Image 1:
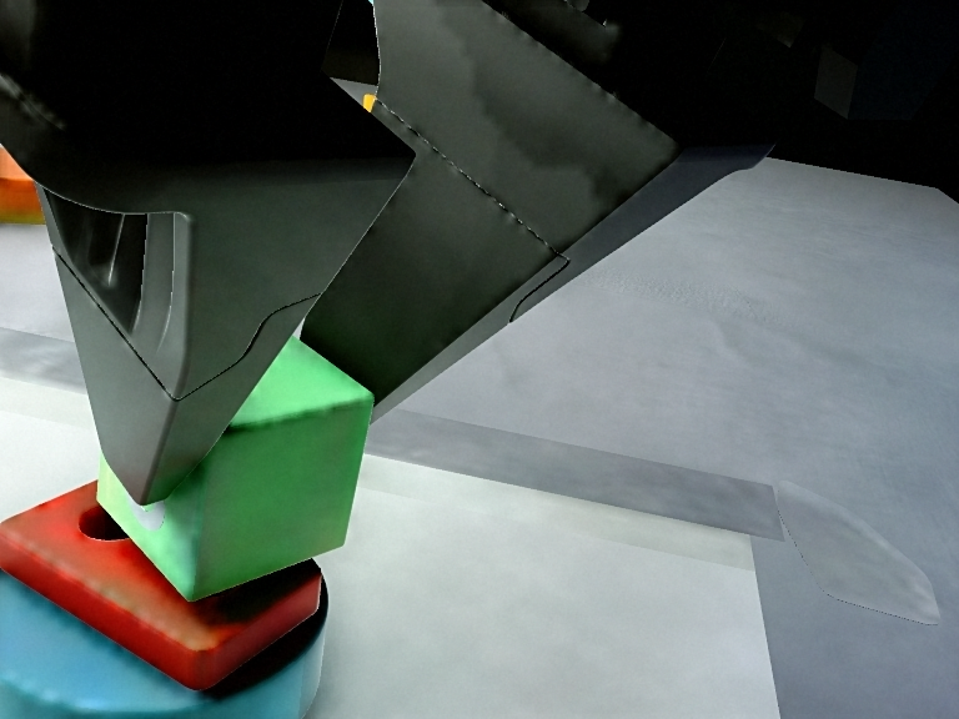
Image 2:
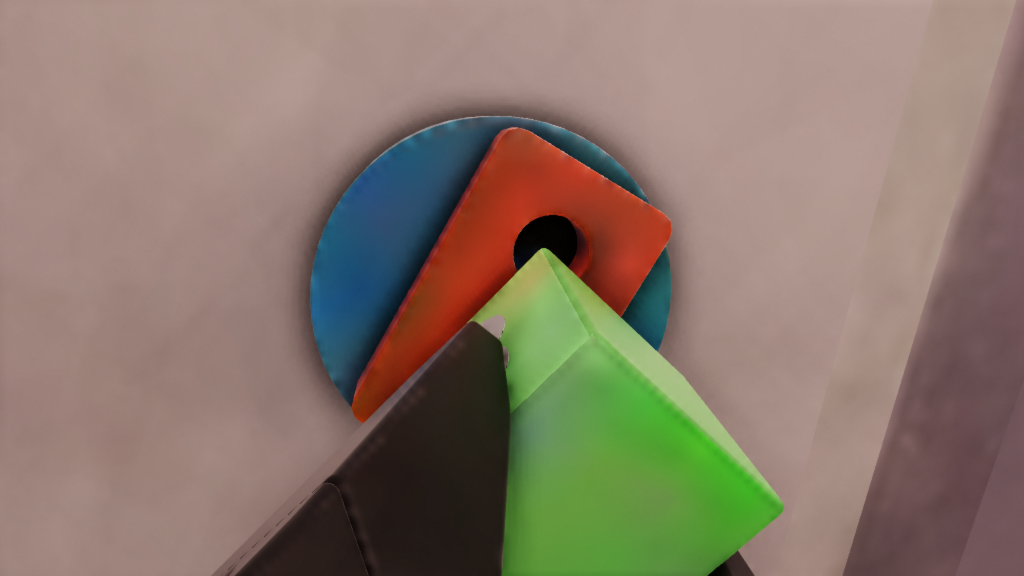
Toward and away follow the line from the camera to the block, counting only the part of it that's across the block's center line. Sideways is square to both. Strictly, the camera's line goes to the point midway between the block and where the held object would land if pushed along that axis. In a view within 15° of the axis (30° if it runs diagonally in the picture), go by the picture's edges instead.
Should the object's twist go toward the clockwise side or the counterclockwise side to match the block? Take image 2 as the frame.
counterclockwise

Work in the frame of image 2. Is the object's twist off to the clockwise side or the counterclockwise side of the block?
clockwise

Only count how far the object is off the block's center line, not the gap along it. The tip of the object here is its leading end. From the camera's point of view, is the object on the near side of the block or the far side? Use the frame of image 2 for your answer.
The far side.

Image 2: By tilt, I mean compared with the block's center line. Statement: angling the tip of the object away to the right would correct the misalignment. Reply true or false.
false

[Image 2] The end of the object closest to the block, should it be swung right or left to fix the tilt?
It should be swung left.

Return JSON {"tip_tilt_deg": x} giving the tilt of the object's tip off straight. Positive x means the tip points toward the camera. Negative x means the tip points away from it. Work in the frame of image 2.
{"tip_tilt_deg": 2}

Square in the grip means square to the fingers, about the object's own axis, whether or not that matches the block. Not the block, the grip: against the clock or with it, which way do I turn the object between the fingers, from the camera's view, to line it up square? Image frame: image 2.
against

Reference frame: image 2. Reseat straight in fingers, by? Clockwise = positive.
-2°

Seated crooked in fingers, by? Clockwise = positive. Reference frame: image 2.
+2°
